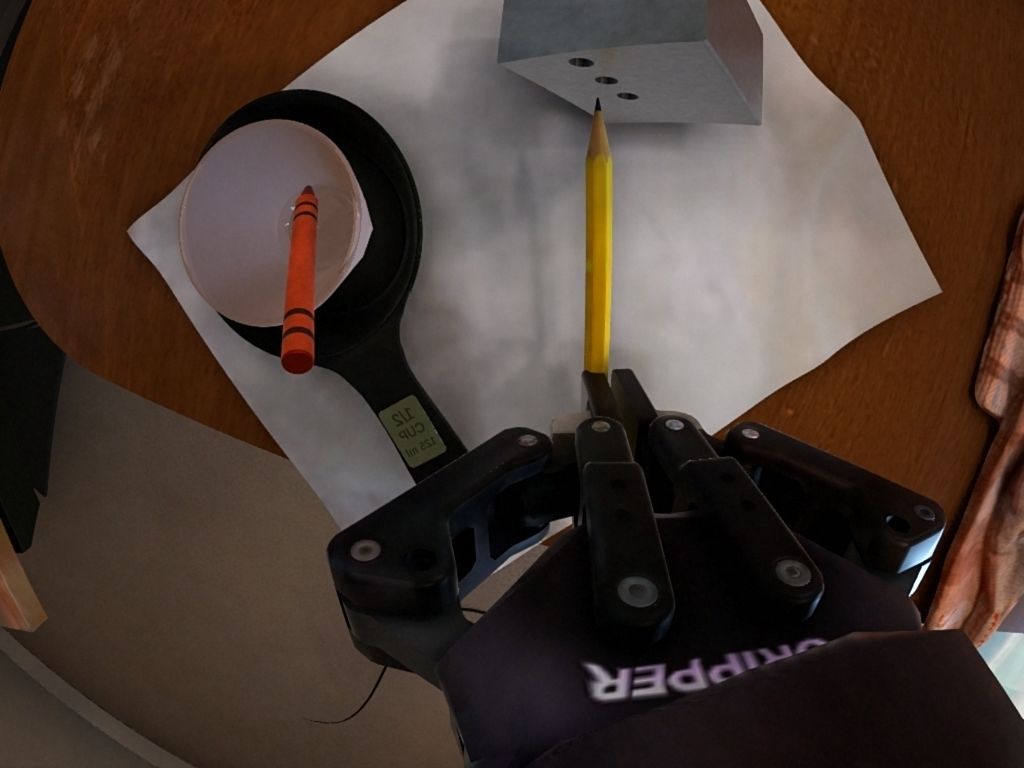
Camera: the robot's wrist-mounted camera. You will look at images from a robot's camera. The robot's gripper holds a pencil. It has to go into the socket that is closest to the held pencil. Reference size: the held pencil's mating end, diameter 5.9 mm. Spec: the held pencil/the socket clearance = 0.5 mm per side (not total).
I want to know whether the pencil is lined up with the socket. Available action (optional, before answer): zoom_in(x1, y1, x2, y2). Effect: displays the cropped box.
zoom_in(500, 30, 640, 170)
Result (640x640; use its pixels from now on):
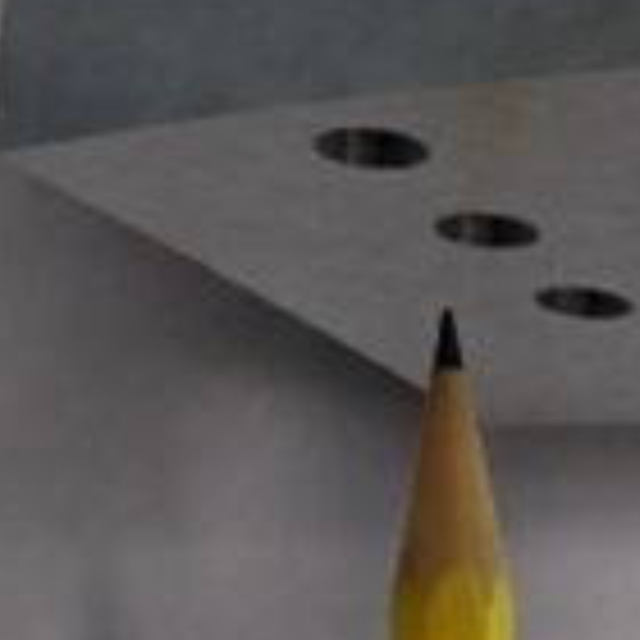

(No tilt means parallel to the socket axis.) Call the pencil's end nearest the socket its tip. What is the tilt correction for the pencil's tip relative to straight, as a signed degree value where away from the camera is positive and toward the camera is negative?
+7.1°

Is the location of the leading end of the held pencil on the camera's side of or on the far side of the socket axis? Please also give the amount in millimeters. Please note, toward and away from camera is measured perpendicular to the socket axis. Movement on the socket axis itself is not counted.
2.9 mm to the far side

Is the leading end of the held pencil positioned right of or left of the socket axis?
left

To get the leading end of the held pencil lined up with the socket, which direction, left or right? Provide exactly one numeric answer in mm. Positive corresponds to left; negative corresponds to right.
-2.1

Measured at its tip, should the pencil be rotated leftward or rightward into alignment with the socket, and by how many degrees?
Rightward, 5.4°

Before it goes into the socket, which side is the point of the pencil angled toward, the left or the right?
It's angled toward the left.
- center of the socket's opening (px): [486, 230]
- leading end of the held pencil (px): [447, 307]
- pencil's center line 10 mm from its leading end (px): [449, 456]
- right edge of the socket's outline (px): [541, 236]
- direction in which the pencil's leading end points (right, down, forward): [-0.02, -0.94, -0.35]
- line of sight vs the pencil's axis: 79.1°
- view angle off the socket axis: 70.0°
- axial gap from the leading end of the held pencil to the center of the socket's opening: 4.6 mm
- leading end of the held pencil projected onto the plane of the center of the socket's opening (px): [452, 242]
